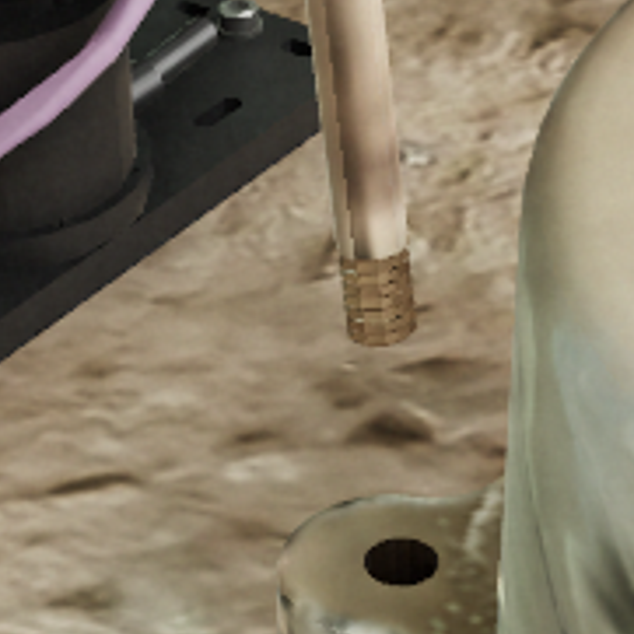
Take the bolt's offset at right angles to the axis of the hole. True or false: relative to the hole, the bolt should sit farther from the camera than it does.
False

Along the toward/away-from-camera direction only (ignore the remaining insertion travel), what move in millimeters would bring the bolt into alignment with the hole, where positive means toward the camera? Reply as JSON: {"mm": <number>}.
{"mm": 1}

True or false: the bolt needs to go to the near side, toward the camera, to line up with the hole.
True

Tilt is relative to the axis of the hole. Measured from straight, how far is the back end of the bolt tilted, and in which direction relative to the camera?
10°, away from the camera

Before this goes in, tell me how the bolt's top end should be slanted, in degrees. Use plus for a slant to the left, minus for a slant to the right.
-6°

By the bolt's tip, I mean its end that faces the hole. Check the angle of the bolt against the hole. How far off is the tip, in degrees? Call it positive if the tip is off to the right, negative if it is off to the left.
+6°

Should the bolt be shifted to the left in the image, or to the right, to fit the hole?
It should be shifted to the right.
